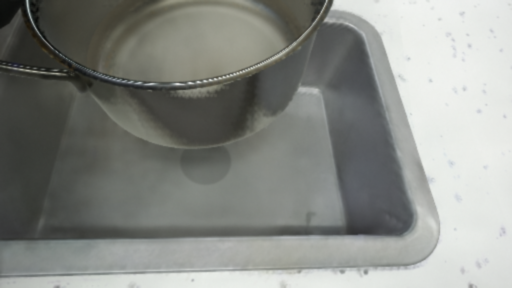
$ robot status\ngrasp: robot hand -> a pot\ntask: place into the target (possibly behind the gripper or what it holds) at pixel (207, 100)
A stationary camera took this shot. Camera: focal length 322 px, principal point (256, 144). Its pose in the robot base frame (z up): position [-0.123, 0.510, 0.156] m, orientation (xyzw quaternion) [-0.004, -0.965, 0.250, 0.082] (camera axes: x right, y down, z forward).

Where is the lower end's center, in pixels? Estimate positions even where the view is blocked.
(202, 64)
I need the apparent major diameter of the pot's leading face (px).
180 px
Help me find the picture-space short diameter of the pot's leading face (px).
138 px
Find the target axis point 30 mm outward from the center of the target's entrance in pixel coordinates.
(208, 65)
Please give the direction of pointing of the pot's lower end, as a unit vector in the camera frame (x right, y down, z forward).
[-0.01, 0.46, 0.89]
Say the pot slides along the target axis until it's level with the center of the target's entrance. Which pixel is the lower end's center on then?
(202, 74)
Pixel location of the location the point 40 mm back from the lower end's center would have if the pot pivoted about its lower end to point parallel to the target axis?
(203, 7)
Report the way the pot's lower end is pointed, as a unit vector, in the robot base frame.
[-0.14, -0.03, -0.99]
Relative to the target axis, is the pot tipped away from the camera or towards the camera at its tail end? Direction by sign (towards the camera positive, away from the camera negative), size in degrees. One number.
1
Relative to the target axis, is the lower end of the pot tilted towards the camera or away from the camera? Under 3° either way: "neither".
neither
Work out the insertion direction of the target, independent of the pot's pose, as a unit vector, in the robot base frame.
[0.00, 0.00, -1.00]
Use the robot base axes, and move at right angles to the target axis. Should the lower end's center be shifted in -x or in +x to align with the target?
-x
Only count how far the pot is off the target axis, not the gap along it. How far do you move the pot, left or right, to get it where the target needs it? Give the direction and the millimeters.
3 mm right
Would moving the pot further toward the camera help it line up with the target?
Yes
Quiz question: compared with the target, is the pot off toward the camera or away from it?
Away from it
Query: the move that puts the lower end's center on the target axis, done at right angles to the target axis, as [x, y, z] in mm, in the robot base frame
[-3.5, 19.8, 0.0]
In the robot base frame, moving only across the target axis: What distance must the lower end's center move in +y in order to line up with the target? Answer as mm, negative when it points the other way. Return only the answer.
20
